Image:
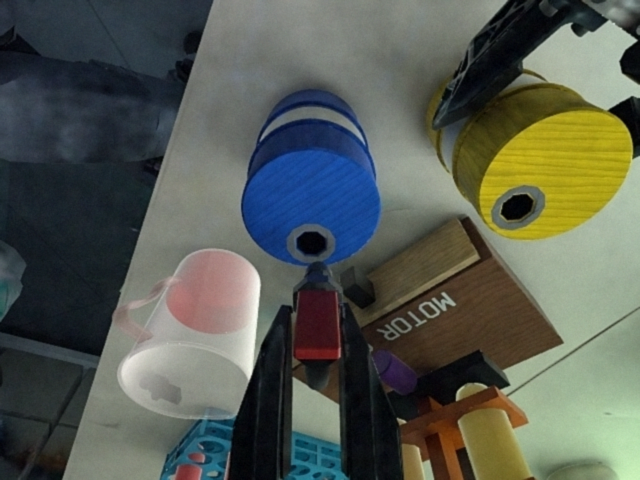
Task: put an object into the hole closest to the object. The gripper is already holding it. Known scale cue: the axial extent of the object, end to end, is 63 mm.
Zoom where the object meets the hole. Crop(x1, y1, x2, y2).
crop(220, 200, 390, 370)
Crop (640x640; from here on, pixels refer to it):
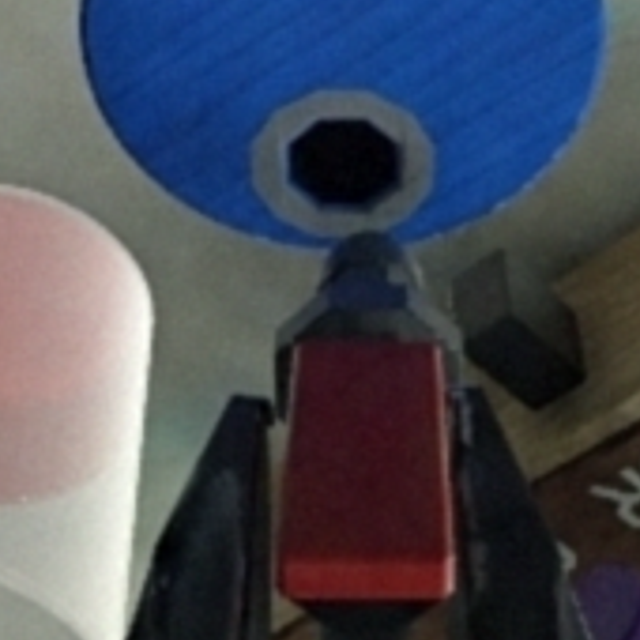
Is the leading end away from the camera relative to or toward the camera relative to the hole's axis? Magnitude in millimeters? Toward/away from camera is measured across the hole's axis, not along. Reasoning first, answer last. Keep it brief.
Leading end at (370, 264), hole at (342, 167)
Gap along the axis ≈ 11.5 mm
Pushed straight in, it lands at (369, 203)
Its miss has a component of 36.2 px away from the camera
Scale that way ≈ 6.49 px/mm
Offset = 36.2 / 6.49 = 5.6 mm
Final answer: 5.6 mm away
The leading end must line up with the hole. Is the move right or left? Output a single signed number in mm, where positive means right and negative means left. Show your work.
Leading end at (370, 264), hole at (342, 167)
Gap along the axis ≈ 11.5 mm
Pushed straight in, it lands at (369, 203)
Its miss has a component of 26.9 px right
Scale that way ≈ 8.19 px/mm
Offset = 26.9 / 8.19 = 3.3 mm
Final answer: -3.3
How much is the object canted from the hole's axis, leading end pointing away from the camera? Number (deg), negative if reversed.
10
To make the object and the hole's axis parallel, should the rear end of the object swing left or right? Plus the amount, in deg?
1 degree right
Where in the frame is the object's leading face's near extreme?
(370, 226)
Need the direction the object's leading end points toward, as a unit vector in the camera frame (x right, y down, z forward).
[0.00, -0.45, 0.89]
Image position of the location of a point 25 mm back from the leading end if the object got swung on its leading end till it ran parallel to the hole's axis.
(371, 425)
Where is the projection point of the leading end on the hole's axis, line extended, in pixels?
(341, 227)
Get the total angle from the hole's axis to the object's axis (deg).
10
